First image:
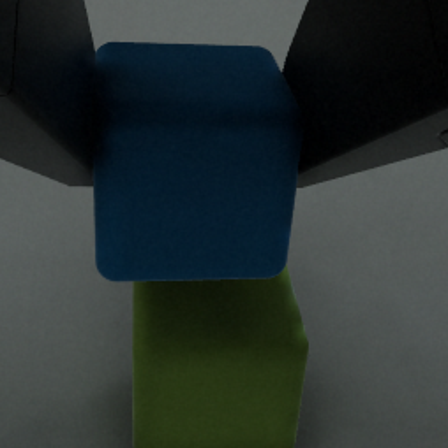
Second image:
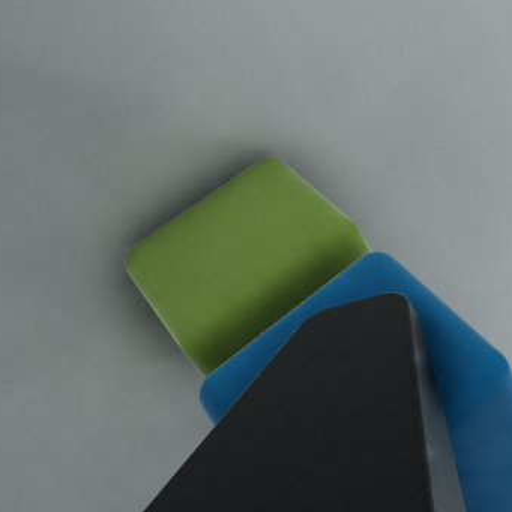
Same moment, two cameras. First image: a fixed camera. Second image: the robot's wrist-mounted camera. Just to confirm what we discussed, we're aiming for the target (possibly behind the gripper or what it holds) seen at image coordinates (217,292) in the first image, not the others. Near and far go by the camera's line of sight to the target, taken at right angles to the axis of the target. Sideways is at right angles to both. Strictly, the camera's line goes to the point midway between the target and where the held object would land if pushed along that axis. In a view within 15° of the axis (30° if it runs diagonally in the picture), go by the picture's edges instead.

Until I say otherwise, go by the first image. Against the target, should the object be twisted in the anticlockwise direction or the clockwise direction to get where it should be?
clockwise
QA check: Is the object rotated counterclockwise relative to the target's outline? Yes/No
Yes
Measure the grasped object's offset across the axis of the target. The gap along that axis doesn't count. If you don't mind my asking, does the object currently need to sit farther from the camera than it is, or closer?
farther
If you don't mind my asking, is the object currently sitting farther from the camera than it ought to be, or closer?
closer
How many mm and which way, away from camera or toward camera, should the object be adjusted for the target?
1.6 mm away from the camera.
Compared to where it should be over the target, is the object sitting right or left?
left
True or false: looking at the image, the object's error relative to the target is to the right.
False
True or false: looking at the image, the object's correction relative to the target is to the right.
True
